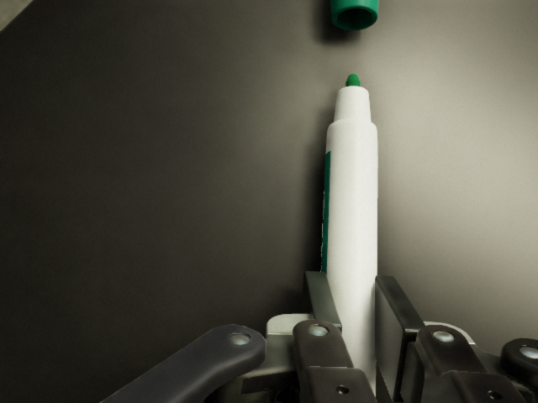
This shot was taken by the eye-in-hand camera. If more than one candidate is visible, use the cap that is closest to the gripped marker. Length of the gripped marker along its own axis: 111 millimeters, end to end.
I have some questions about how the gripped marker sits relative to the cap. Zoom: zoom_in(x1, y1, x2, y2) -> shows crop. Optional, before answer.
zoom_in(230, 0, 460, 230)
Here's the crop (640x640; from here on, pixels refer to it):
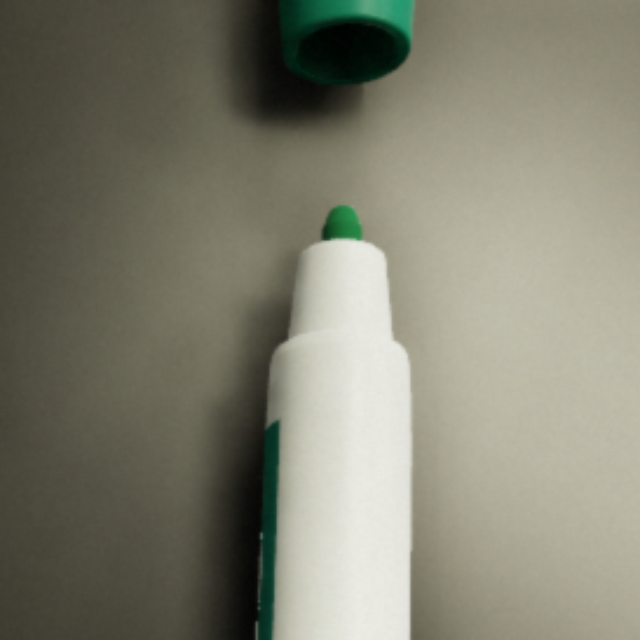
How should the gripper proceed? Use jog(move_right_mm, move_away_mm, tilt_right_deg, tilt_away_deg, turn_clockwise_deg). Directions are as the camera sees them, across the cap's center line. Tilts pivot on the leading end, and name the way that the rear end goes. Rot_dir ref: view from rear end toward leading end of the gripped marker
jog(-0.1, -1.5, 0, 2, 0)
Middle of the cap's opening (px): (346, 53)
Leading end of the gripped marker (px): (342, 210)
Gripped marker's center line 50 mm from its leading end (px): (334, 580)
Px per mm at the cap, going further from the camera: 4.4
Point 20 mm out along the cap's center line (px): (342, 190)
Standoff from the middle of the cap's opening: 22.0 mm
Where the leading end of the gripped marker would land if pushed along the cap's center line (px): (347, 60)
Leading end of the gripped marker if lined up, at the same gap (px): (341, 204)
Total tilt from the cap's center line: 2°
